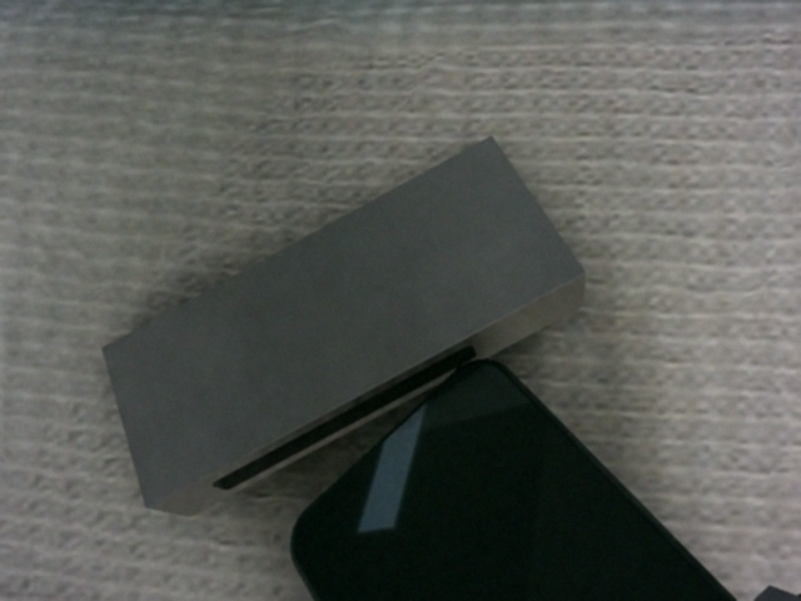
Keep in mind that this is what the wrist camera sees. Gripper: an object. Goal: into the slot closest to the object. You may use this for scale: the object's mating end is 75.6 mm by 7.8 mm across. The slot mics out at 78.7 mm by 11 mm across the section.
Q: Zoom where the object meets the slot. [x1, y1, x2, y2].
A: [100, 121, 580, 601]
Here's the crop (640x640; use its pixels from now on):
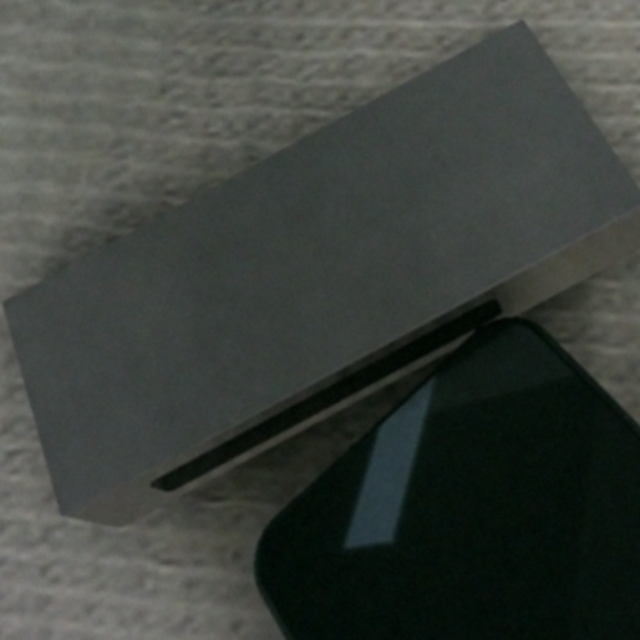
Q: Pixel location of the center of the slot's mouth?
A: x=328, y=397
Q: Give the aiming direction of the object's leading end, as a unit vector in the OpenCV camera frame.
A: [-0.56, -0.60, 0.57]
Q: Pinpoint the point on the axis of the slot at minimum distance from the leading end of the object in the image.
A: x=345, y=436
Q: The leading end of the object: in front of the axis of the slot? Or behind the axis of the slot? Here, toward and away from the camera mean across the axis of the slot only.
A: behind
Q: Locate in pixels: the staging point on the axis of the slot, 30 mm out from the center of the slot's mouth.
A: x=389, y=536
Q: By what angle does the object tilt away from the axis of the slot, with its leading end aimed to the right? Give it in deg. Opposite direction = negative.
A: -11
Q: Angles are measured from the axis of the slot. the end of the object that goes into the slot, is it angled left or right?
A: left
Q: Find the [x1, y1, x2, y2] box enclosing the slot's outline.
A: [144, 296, 503, 492]
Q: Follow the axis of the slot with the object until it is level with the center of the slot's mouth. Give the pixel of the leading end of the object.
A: x=361, y=389
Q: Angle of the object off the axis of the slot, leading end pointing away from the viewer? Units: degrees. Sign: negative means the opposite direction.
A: 11
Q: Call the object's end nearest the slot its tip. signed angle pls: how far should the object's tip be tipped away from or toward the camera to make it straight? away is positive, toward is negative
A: -11°
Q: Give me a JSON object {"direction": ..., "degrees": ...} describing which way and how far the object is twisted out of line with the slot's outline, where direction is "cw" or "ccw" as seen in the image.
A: {"direction": "ccw", "degrees": 6}
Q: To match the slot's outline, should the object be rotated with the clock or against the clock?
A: with
